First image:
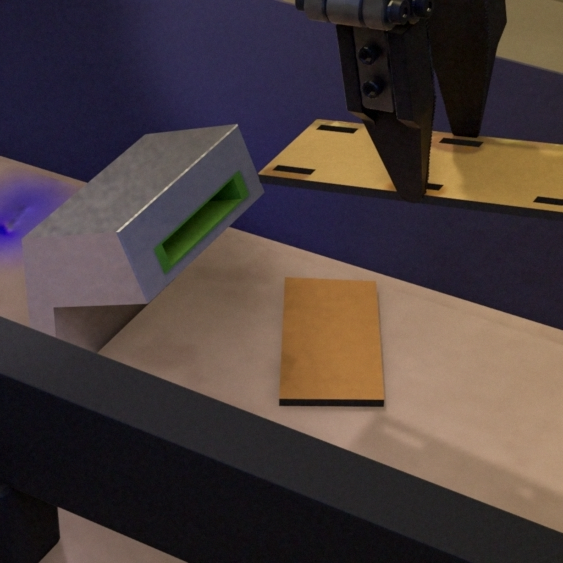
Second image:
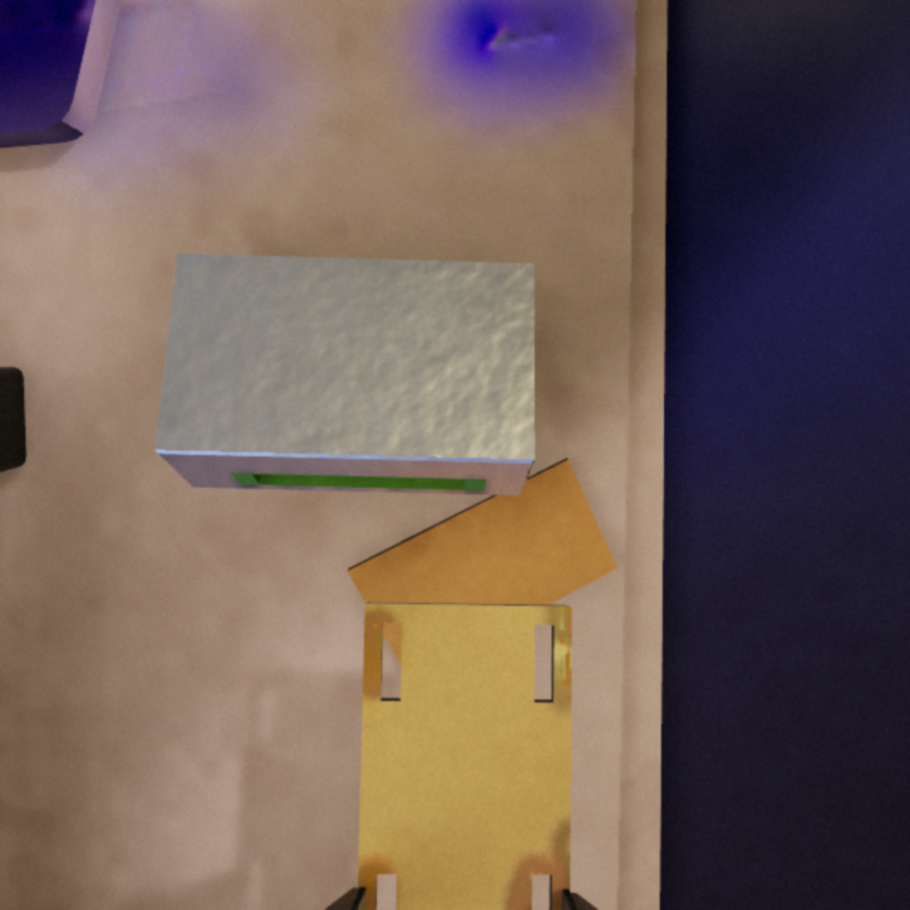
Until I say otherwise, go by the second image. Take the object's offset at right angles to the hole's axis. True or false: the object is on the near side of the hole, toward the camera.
True
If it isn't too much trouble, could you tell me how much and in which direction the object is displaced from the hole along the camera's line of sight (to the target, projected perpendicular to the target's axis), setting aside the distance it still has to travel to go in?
11.5 mm toward the camera
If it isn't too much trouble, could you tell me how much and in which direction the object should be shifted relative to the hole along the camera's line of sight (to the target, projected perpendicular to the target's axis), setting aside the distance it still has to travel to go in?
11.5 mm away from the camera
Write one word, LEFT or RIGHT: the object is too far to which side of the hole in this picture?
RIGHT
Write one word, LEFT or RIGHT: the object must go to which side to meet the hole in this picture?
LEFT
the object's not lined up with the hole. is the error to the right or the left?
to the right
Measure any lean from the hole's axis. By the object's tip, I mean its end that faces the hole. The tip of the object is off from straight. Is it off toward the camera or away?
toward
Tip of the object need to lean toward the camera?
No
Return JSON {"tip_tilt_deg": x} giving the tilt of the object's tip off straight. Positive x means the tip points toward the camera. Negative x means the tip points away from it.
{"tip_tilt_deg": 12}
